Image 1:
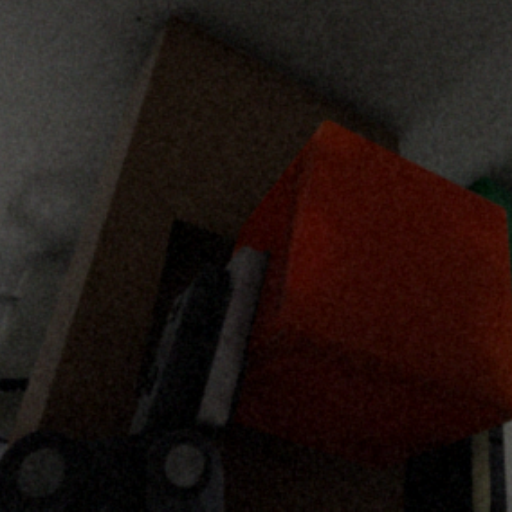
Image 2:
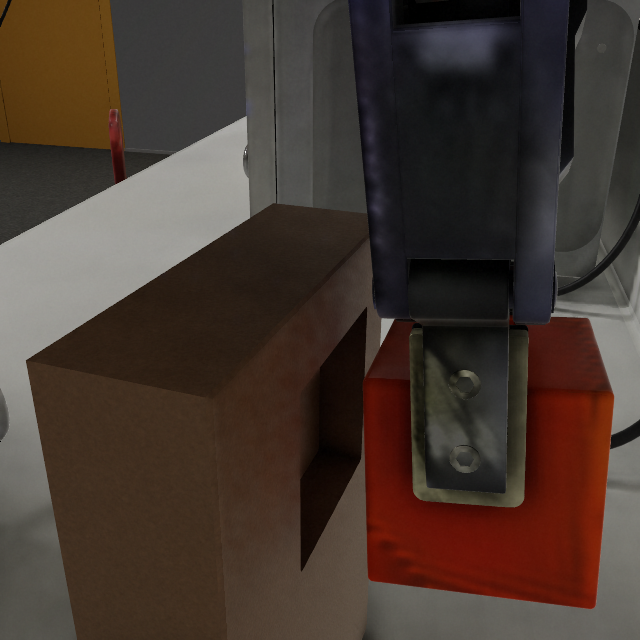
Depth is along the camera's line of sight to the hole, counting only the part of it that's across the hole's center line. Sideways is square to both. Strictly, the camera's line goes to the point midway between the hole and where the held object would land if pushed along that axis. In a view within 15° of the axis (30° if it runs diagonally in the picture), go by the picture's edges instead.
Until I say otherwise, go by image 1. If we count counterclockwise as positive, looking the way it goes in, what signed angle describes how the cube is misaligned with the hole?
-6°

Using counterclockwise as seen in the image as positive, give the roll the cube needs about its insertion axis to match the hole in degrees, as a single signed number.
6

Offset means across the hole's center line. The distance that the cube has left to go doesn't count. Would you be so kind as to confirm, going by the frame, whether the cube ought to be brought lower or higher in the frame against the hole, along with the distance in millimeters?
Higher, 12.6 mm

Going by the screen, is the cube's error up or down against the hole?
The error is down on the screen.

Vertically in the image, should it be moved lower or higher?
Higher

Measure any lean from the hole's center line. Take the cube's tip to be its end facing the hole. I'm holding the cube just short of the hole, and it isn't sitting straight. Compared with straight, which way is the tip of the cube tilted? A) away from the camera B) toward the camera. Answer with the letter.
A

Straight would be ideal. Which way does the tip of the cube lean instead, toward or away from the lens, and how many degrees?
Away from the lens, 7°
